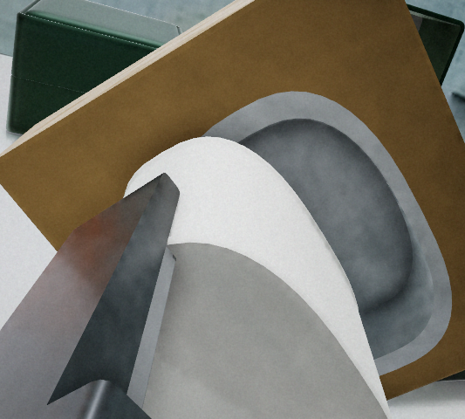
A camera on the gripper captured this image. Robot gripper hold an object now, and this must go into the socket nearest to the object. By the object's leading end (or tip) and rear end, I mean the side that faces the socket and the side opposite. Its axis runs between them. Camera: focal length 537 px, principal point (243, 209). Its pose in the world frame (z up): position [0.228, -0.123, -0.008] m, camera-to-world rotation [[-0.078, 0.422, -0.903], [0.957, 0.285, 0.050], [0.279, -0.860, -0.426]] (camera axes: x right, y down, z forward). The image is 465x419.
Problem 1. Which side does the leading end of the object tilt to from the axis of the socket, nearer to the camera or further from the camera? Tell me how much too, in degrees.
nearer, 0.5 degrees
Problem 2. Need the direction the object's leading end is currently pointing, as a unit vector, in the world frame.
[-1.00, -0.09, 0.00]
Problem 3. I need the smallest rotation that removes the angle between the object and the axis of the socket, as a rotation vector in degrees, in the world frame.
[0, 0, -1]
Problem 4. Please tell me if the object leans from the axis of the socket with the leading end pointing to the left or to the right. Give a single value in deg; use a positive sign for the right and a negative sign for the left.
-0.9
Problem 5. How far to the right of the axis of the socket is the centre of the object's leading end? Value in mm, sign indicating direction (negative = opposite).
-19
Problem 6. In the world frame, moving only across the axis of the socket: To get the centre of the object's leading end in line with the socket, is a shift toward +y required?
yes
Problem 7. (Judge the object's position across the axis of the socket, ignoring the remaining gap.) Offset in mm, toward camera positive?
6 mm
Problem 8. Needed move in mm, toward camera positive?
-6 mm
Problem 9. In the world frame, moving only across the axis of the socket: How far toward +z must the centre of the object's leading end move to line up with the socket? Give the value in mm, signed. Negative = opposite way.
2
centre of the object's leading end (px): (248, 271)
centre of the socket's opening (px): (324, 256)
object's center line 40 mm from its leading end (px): (251, 403)
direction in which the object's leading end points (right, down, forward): [0.00, -0.45, 0.89]
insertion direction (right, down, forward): [0.01, -0.44, 0.90]
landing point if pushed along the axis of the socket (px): (248, 243)
